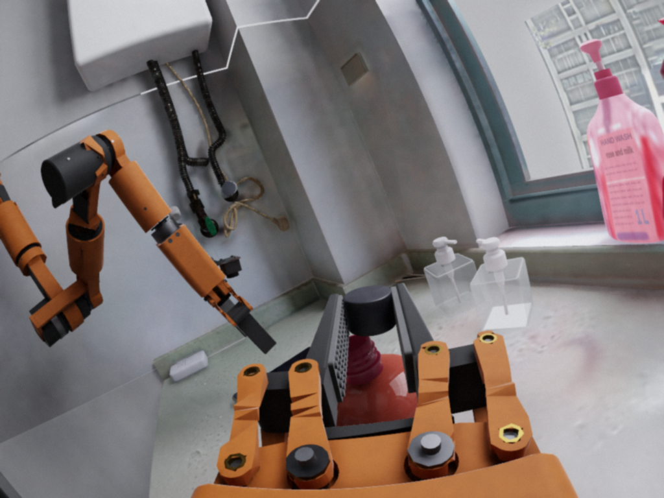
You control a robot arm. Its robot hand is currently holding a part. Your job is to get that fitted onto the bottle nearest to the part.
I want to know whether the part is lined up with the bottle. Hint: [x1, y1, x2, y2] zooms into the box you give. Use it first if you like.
[290, 240, 440, 390]
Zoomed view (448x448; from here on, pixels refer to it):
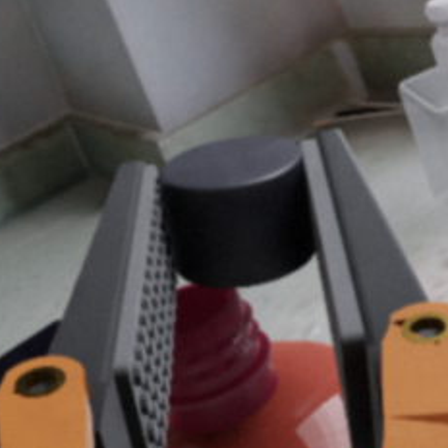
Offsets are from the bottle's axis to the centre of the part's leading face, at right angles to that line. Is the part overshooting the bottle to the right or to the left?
right
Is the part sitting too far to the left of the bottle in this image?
No
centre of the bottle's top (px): (183, 310)
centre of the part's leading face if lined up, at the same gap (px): (165, 270)
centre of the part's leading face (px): (246, 255)
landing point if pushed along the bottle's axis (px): (263, 297)
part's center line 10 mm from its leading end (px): (238, 205)
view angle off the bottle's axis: 64°
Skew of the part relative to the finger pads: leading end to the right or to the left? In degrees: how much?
0°
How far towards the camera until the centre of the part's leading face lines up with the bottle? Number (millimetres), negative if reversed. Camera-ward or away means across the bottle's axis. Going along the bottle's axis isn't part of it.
-8.3
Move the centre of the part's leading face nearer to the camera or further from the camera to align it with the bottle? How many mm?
8.3 mm further
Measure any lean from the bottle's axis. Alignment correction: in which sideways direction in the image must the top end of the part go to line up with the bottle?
Left
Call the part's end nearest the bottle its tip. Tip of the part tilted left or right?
Left
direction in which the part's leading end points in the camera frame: [0.19, 0.97, 0.18]
